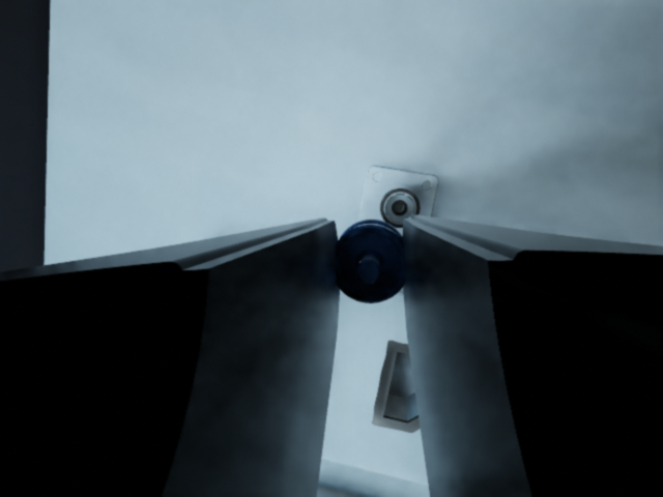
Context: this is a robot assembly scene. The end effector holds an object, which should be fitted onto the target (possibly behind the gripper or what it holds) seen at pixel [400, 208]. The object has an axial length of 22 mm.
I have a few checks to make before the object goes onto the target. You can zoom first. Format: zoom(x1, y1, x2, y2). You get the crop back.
zoom(300, 150, 480, 330)
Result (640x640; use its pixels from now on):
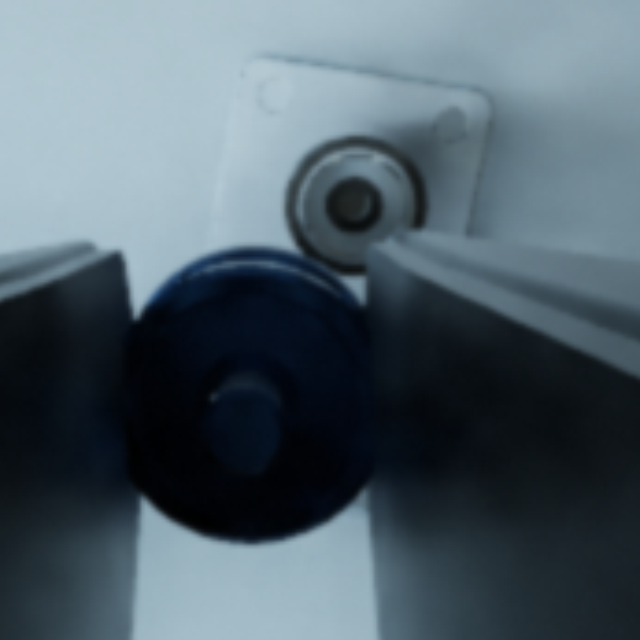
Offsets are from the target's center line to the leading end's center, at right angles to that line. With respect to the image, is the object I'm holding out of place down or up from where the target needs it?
down
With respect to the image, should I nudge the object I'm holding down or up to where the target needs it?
up
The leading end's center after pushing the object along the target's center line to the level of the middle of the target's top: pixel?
[256, 347]
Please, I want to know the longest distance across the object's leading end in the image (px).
249
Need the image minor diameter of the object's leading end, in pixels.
243
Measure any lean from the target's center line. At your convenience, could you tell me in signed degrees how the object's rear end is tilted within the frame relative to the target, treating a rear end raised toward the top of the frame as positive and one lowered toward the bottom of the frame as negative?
+3.0°
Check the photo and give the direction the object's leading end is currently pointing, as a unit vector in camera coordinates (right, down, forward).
[0.13, -0.10, 0.99]
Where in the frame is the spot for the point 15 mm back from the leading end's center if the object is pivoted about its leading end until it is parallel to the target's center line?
[243, 426]
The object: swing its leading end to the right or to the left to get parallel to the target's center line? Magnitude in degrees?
0.5° right
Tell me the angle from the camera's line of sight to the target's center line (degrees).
3.9
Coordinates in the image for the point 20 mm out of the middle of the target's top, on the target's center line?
[378, 228]
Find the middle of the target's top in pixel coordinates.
[355, 207]
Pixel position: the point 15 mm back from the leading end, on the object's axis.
[247, 408]
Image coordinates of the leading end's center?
[253, 368]
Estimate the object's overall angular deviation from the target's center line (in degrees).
3.1
